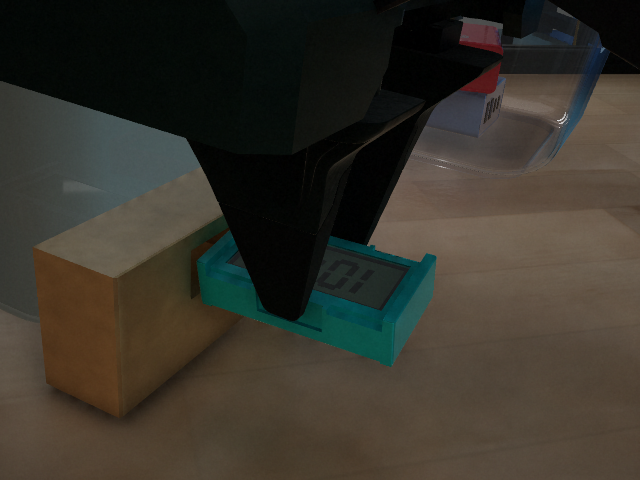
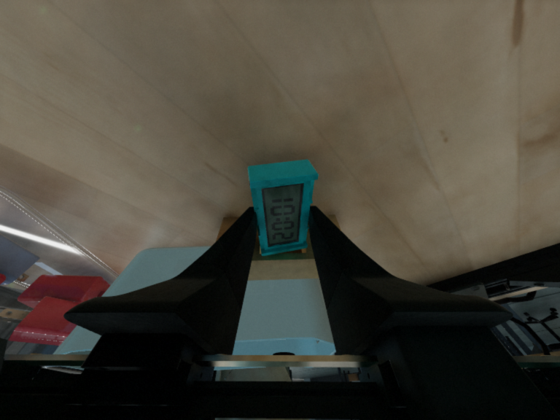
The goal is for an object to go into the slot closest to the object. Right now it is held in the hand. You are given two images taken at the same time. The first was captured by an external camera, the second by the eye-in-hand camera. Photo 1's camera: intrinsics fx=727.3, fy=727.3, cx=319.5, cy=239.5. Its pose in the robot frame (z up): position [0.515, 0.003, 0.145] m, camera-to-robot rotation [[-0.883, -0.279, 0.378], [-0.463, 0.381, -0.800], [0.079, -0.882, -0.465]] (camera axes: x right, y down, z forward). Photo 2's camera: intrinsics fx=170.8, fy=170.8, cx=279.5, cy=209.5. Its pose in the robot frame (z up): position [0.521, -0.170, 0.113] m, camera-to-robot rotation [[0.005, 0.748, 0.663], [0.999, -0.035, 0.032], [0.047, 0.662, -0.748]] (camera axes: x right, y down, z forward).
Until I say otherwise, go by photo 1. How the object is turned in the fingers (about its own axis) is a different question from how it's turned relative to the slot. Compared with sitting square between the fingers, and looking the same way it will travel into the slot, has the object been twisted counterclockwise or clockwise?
counterclockwise
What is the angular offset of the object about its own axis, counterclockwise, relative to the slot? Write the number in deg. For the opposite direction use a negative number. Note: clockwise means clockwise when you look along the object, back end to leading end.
10
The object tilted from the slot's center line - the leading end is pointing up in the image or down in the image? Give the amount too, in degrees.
down, 2 deg
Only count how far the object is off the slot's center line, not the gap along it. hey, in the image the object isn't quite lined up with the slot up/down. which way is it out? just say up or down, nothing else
up
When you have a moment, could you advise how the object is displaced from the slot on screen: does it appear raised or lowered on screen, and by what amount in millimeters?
Raised, 0.7 mm
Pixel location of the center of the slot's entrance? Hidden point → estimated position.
(223, 253)
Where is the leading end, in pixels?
(228, 253)
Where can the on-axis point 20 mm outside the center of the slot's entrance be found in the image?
(278, 272)
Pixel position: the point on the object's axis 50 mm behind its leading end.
(375, 297)
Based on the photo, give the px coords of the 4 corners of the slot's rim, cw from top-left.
(190, 250), (253, 211), (251, 256), (190, 300)
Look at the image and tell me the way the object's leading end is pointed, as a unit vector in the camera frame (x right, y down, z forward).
[-0.89, -0.25, 0.38]
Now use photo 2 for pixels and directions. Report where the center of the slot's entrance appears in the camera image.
(282, 243)
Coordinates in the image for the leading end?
(282, 243)
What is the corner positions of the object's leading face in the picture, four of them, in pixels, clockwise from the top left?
(259, 238), (301, 231), (307, 248), (261, 256)
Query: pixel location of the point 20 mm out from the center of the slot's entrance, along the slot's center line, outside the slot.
(282, 225)
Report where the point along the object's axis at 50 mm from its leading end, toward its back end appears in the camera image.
(281, 189)
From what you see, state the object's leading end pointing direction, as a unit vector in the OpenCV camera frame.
[0.02, 0.73, 0.68]
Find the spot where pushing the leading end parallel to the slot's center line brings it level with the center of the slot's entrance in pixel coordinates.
(282, 244)
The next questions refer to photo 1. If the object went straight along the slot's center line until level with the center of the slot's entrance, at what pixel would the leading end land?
(223, 251)
